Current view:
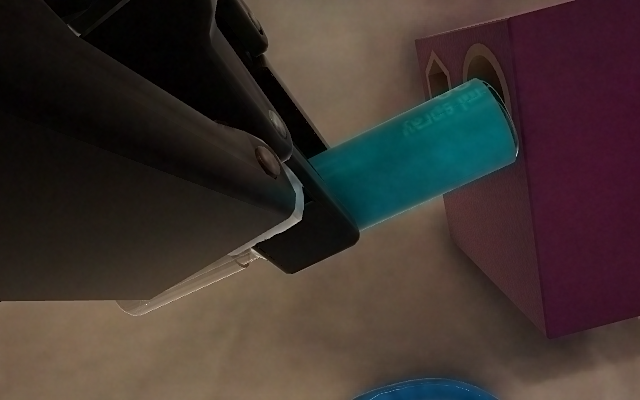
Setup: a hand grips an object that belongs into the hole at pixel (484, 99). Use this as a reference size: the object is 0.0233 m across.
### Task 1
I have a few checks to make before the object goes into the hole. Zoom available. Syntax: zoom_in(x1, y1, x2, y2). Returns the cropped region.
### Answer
zoom_in(230, 30, 590, 390)
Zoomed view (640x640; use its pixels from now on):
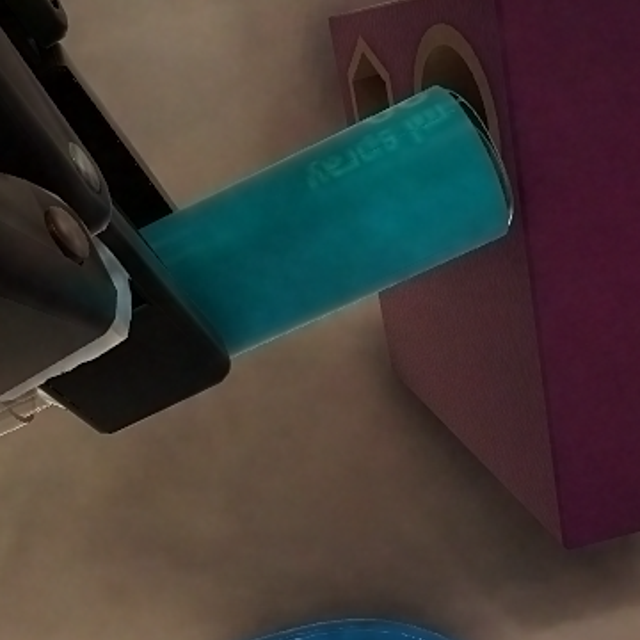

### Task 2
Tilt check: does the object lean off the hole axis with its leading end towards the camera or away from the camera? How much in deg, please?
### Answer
towards, 8.2°

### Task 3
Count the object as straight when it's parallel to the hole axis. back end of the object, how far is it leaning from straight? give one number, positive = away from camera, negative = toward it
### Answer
+8.2°

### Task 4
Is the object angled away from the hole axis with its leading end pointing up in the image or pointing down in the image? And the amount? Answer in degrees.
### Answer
up, 11.1°

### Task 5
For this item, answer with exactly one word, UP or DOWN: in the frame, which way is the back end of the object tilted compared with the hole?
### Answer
DOWN

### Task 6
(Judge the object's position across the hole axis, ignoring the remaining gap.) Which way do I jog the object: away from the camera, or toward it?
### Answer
away

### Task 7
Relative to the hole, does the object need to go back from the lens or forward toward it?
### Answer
Back from the lens, 15.4 mm.
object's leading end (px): (480, 155)
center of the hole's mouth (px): (453, 124)
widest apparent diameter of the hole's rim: 158 px
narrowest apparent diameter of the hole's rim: 63 px
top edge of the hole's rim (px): (435, 46)
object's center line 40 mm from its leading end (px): (224, 275)
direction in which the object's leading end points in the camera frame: [0.89, -0.42, -0.16]
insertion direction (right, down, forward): [0.97, -0.25, 0.00]
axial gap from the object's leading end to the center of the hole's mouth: 0.0033 m
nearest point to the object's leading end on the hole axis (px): (433, 129)
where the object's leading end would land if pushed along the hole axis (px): (502, 149)
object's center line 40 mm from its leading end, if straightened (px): (207, 227)
